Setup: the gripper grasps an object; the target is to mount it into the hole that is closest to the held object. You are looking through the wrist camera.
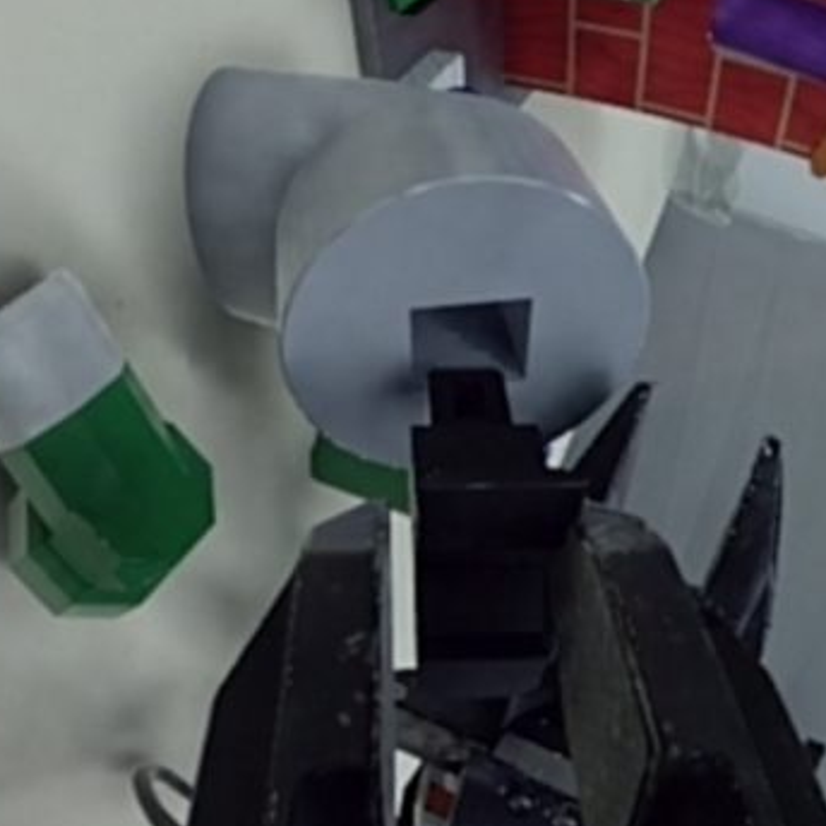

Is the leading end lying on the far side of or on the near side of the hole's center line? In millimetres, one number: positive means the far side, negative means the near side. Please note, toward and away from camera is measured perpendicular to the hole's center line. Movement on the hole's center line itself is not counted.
4.6
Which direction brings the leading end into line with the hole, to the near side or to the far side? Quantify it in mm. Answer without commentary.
4.6 mm to the near side
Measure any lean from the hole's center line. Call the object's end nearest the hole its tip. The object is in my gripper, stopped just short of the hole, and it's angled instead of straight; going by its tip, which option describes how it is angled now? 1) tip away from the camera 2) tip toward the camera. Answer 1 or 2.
1
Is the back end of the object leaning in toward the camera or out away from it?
toward
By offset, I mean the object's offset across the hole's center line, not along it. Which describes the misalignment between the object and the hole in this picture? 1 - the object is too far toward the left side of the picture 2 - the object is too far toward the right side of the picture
1
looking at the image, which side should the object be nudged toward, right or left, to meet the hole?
right
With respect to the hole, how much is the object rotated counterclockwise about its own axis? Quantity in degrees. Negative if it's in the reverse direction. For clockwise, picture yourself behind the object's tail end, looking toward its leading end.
-2
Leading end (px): [462, 386]
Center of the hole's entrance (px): [470, 346]
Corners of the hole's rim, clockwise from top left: [408, 308], [533, 297], [525, 380], [412, 392]
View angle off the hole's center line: 41°
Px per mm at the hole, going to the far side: 4.7
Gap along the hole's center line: 3.6 mm
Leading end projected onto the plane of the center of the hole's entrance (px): [458, 371]
